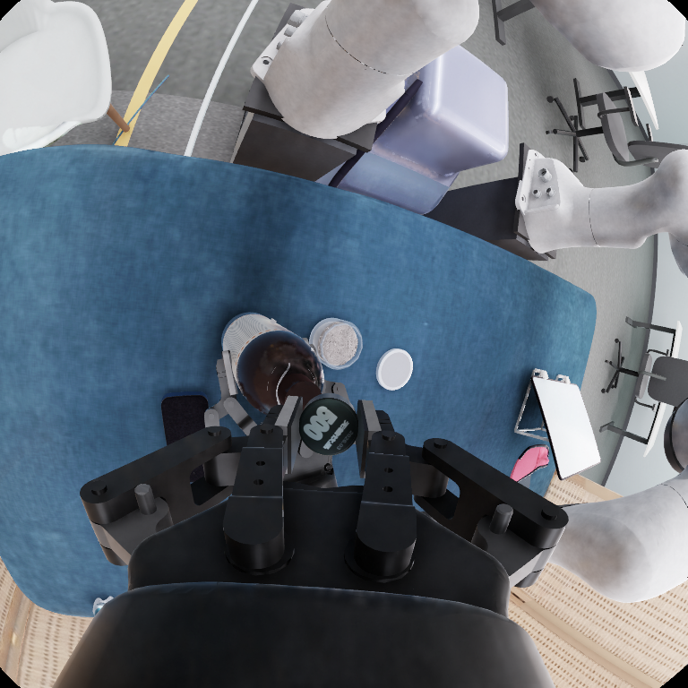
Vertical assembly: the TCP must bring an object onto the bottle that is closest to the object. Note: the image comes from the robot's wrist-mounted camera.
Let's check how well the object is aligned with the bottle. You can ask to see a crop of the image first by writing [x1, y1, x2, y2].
[260, 330, 380, 450]
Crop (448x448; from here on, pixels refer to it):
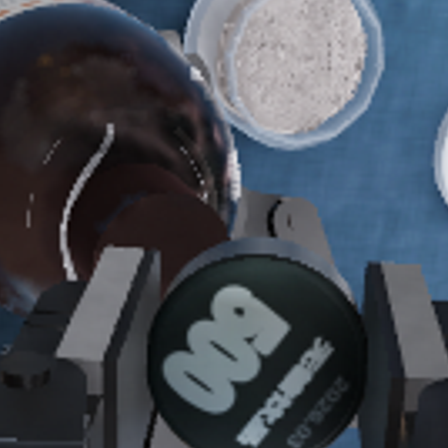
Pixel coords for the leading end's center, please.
[259, 337]
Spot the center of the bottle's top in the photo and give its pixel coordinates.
[163, 262]
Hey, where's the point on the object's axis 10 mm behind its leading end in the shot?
[257, 355]
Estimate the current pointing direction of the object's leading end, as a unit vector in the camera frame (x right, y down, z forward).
[-0.03, 0.00, 1.00]
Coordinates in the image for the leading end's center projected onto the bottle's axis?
[256, 356]
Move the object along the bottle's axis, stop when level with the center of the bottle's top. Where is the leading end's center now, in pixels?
[166, 246]
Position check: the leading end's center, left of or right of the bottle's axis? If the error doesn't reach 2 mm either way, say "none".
none
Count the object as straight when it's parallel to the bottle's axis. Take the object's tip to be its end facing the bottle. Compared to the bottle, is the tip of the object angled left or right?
Right.
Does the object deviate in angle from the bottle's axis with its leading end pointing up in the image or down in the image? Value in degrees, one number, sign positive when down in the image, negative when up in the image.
13
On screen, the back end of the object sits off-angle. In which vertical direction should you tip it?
Down
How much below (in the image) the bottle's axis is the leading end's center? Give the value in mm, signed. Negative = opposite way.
-2.8
